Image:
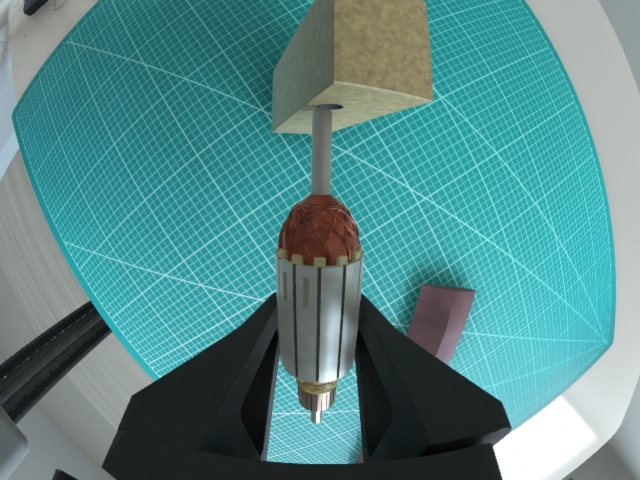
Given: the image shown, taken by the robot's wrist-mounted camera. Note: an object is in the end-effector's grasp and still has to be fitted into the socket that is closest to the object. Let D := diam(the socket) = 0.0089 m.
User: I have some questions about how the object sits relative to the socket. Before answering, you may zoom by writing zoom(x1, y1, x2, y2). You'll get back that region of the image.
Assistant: zoom(260, 70, 400, 210)
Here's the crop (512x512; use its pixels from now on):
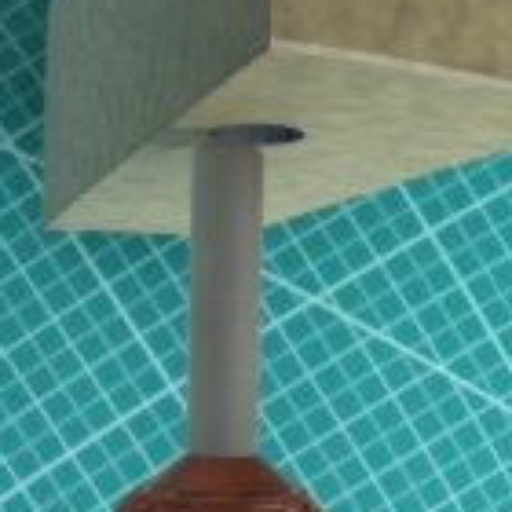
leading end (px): (227, 144)
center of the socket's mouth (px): (256, 134)
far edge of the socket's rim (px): (255, 145)
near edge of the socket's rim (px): (257, 123)
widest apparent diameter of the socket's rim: 97 px
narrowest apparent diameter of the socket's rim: 22 px
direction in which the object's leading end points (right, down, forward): [0.02, -0.96, -0.28]
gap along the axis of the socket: 1.5 mm
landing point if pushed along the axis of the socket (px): (228, 129)
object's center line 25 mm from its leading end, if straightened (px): (224, 415)

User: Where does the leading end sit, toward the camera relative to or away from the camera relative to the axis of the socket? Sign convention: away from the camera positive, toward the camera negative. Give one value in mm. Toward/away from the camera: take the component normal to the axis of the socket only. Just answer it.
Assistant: -2.1

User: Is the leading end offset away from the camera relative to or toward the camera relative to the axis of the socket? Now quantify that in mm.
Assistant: toward, 2.1 mm

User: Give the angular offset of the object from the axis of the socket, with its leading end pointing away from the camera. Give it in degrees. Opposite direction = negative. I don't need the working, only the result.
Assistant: -3
